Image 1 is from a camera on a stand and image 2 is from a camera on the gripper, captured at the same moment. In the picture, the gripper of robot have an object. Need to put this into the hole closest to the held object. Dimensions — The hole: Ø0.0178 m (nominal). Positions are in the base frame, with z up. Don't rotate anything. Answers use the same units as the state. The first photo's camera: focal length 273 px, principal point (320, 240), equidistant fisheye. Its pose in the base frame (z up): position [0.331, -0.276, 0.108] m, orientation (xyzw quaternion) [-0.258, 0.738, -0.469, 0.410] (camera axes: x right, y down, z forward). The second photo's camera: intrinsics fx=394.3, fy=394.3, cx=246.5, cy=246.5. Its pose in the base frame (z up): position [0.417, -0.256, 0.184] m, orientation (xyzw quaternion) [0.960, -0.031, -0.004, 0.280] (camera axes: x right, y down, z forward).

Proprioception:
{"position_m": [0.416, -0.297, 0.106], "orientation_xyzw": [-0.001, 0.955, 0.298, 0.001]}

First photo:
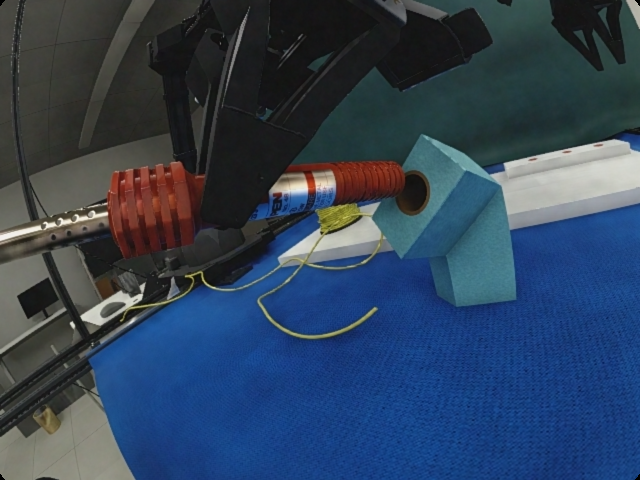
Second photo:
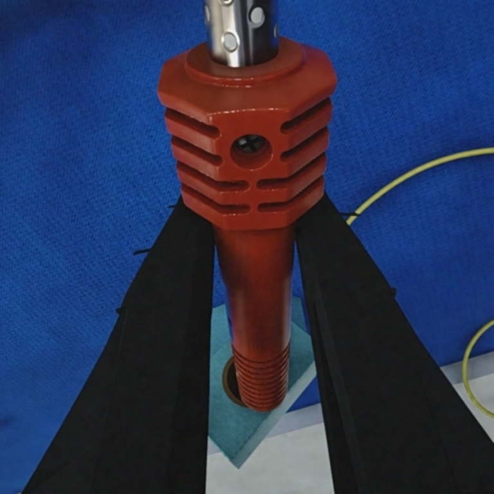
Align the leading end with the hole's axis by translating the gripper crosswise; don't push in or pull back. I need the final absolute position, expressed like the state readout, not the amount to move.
[0.411, -0.294, 0.100]
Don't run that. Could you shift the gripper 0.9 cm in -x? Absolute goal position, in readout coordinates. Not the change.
[0.407, -0.297, 0.106]
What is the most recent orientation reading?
[-0.001, 0.955, 0.298, 0.001]
